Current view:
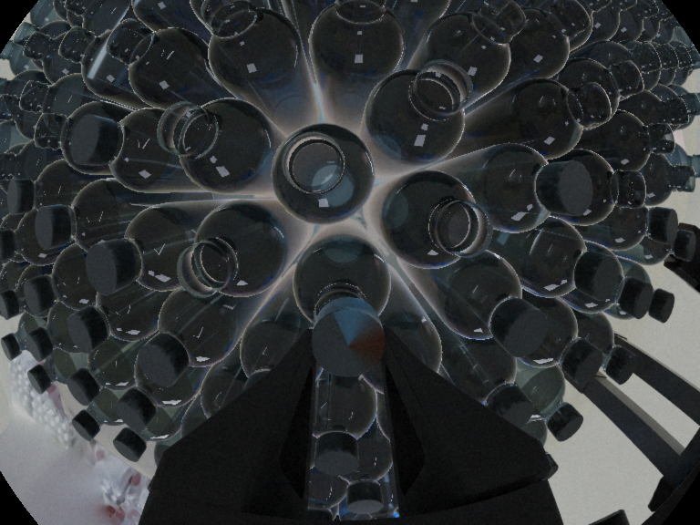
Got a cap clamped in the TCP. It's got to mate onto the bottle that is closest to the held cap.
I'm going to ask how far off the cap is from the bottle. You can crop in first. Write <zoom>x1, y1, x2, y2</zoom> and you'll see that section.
<zoom>310, 260, 440, 390</zoom>
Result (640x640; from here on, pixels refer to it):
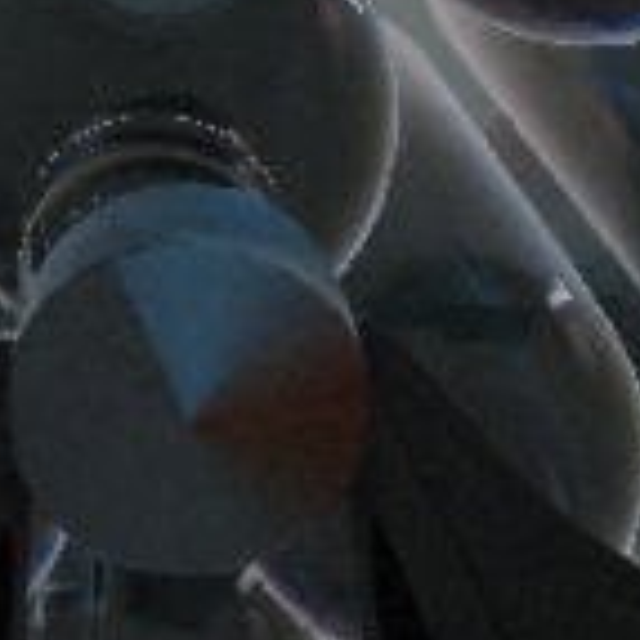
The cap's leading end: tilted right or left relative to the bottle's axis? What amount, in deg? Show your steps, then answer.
Leading end at [186, 338]
10 mm back along its center line: [187, 384]
If it were straight, that would be at [188, 394]
The difference has a component of 0.9 px left
At about 12.62 px/mm, that's 0.9 / 12.62 = 0.1 mm
Its back end leans asin(0.1 / 10) = 1° that way, so its leading end points right
Answer: Right, 1 degree
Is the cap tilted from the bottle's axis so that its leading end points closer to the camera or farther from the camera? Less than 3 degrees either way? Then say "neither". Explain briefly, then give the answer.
If it were straight, the cap would be seen about 27° from end-on
It's seen about 21° from end-on
Its back end leans 27 - 21 = 6° closer to the camera, so its leading end points farther from the camera
Answer: Farther
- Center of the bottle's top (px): [152, 314]
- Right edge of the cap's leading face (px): [348, 336]
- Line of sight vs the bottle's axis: 26 degrees
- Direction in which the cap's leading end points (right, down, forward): [-0.02, -0.14, 0.99]
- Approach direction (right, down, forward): [-0.02, -0.23, 0.97]
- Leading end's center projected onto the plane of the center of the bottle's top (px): [185, 318]
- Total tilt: 5 degrees
